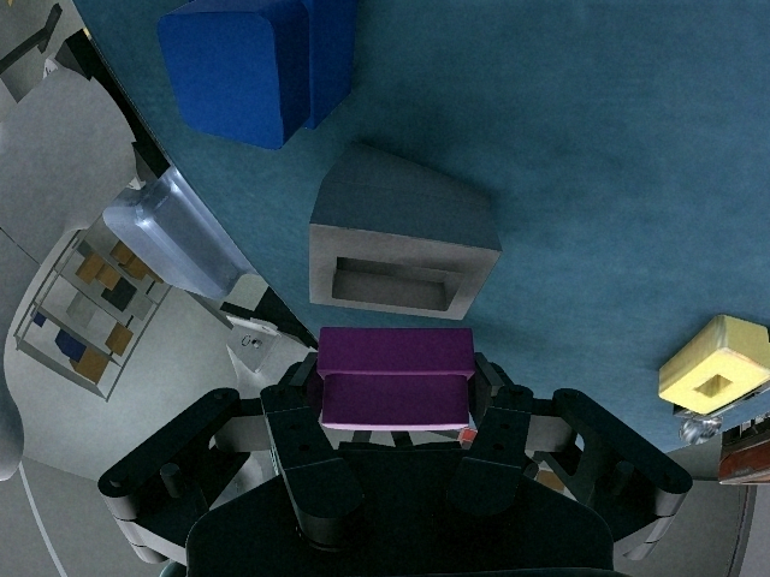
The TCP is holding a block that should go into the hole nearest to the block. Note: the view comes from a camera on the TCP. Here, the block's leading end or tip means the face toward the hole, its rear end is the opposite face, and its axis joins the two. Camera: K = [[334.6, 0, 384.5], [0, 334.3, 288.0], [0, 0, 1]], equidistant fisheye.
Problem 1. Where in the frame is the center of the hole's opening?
(395, 286)

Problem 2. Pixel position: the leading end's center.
(395, 340)

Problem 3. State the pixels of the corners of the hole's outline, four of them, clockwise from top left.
(334, 256), (466, 273), (446, 311), (331, 298)

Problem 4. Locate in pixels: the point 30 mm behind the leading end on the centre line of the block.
(395, 407)

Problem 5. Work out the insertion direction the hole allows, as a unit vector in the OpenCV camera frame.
[0.02, -0.78, 0.63]

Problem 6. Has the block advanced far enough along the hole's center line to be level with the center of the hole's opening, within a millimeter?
No

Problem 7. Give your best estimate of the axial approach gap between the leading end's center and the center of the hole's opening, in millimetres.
32.4 mm

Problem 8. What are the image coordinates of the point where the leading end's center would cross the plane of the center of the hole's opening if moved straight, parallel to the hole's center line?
(396, 284)

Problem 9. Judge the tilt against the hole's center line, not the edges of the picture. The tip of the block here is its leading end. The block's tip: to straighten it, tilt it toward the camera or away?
Away, by 11°.

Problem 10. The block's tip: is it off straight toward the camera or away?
Toward, by 11°.

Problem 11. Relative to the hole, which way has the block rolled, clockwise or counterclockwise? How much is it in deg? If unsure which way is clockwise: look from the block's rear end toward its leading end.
Counterclockwise, 10°

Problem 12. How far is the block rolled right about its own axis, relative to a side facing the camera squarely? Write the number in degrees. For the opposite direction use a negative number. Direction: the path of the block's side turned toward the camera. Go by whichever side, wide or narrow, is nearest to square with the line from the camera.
1

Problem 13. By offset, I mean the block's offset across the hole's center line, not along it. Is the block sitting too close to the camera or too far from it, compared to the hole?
Too close

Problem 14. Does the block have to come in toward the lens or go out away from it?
out

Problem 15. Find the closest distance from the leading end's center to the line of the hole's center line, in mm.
1.7 mm
